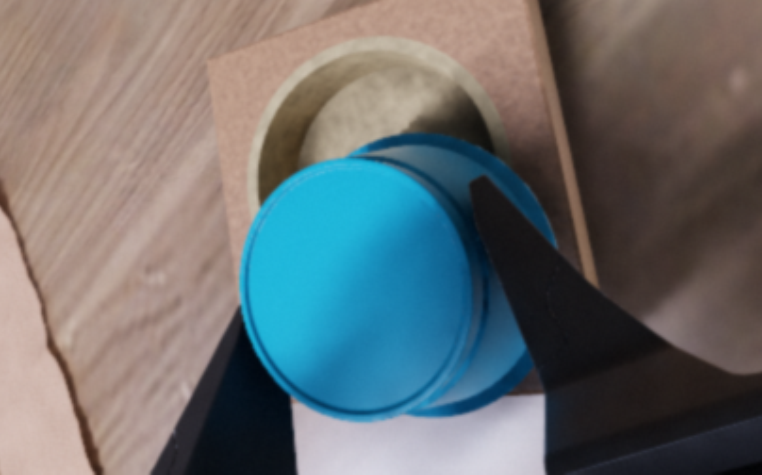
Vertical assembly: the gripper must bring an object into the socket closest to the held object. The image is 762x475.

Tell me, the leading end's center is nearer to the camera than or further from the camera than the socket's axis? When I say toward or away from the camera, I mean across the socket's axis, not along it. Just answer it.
nearer
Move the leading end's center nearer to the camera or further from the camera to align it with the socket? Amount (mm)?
further, 16.3 mm
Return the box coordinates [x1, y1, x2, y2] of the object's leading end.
[297, 133, 561, 414]
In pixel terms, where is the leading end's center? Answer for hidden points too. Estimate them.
(414, 271)
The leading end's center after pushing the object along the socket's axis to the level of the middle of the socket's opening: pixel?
(425, 267)
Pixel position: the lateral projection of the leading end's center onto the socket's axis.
(352, 177)
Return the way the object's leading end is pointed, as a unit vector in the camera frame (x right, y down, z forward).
[0.47, 0.07, 0.88]
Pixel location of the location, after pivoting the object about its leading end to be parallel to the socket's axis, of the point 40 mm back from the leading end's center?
(353, 290)
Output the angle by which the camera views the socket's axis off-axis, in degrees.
24 deg
